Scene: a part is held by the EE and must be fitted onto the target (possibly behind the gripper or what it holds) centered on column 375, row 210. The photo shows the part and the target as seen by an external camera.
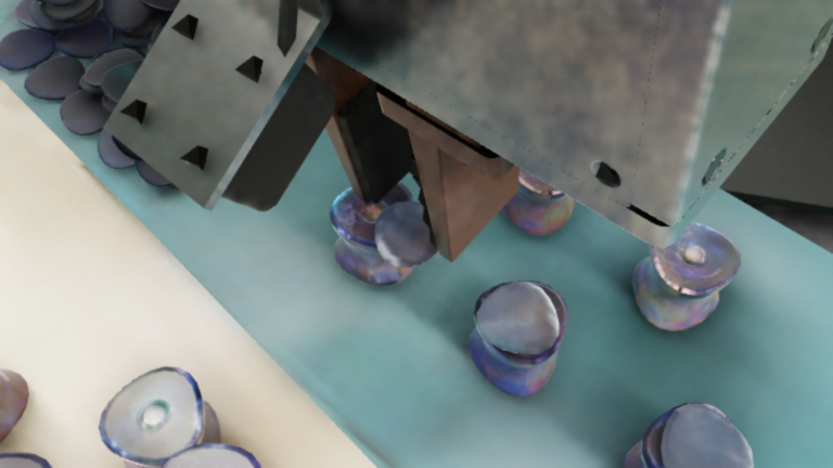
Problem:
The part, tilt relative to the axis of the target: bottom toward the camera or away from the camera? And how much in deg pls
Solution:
away, 1°
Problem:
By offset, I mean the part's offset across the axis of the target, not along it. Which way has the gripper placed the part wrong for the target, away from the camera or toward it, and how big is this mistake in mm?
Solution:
Toward the camera, 9.7 mm.
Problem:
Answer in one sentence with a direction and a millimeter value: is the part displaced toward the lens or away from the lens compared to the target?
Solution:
It is displaced 9.7 mm toward the lens.
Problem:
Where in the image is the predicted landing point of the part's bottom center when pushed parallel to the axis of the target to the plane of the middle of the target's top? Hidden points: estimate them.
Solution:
(411, 239)
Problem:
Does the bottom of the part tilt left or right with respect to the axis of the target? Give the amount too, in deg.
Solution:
right, 9°
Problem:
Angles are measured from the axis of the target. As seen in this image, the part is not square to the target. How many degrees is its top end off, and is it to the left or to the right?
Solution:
9 degrees, to the left
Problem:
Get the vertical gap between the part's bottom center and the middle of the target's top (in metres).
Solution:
0.0025 m
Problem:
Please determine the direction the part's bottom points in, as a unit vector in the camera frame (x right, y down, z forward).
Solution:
[0.14, 0.52, 0.84]
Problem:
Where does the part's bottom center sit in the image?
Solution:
(411, 234)
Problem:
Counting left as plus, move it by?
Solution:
9.2 mm
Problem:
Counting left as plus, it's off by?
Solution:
-9.2 mm
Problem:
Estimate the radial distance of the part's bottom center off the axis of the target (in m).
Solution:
0.0134 m
